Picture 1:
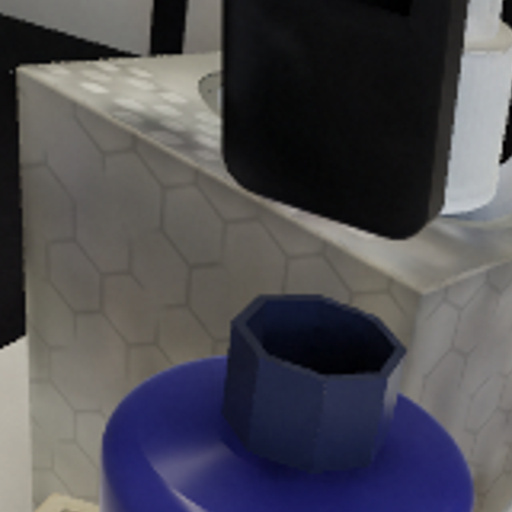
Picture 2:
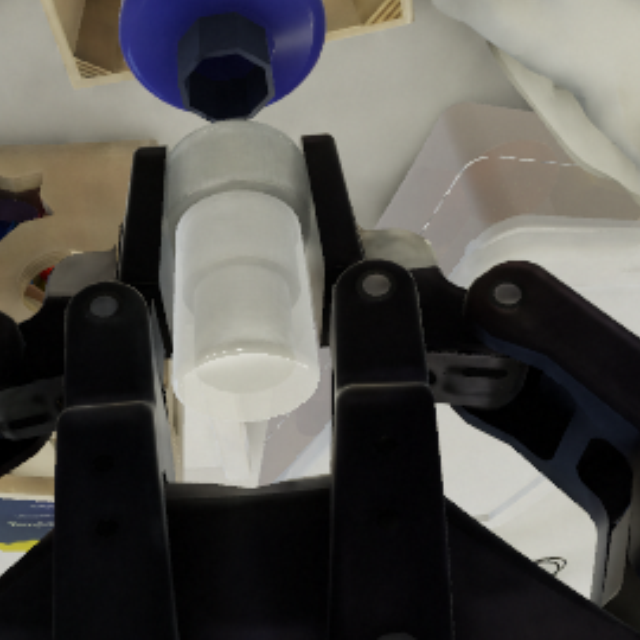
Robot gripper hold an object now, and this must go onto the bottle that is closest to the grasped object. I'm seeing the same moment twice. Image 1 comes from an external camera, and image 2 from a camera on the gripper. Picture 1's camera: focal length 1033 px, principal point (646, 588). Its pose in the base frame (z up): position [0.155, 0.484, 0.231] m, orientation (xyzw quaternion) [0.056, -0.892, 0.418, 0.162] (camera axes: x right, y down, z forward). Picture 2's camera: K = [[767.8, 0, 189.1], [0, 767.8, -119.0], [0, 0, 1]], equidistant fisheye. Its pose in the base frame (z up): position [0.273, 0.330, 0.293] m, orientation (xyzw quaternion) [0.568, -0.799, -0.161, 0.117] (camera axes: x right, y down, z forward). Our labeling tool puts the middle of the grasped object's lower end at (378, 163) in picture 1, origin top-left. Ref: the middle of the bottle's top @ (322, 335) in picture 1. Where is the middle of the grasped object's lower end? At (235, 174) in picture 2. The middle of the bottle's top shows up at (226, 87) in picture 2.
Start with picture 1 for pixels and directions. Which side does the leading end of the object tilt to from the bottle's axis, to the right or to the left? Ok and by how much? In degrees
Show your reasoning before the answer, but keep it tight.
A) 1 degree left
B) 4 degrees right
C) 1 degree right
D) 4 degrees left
Leading end at (378, 163)
10 mm back along its center line: (387, 74)
If it were straight, that would be at (394, 77)
The difference has a component of 6.9 px to the left
At about 9.48 px/mm, that's 6.9 / 9.48 = 0.7 mm
Its rear end leans asin(0.7 / 10) = 4° that way, so its leading end points to the right
=> B

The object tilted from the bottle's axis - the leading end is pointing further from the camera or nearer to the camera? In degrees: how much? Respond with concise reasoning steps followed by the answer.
Leading end at (378, 163)
10 mm back along its center line: (387, 74)
If it were straight, that would be at (394, 77)
The difference has a component of 0.5 px further from the camera
At about 2.71 px/mm, that's 0.5 / 2.71 = 0.2 mm
Its rear end leans asin(0.2 / 10) = 1° that way, so its leading end points nearer to the camera
=> nearer, 1 degree

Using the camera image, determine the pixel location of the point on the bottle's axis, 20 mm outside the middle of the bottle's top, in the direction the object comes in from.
(347, 189)

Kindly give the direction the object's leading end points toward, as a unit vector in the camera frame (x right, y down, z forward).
[-0.26, 0.75, 0.61]

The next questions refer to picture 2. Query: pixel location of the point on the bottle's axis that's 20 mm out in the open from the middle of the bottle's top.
(231, 149)

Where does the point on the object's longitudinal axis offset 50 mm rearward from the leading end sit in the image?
(246, 383)

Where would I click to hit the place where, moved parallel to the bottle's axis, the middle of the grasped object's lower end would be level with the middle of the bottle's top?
(229, 98)

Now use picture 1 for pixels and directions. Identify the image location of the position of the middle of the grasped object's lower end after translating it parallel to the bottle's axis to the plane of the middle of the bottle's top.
(345, 343)

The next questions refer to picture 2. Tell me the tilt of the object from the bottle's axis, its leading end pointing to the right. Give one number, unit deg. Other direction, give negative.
1
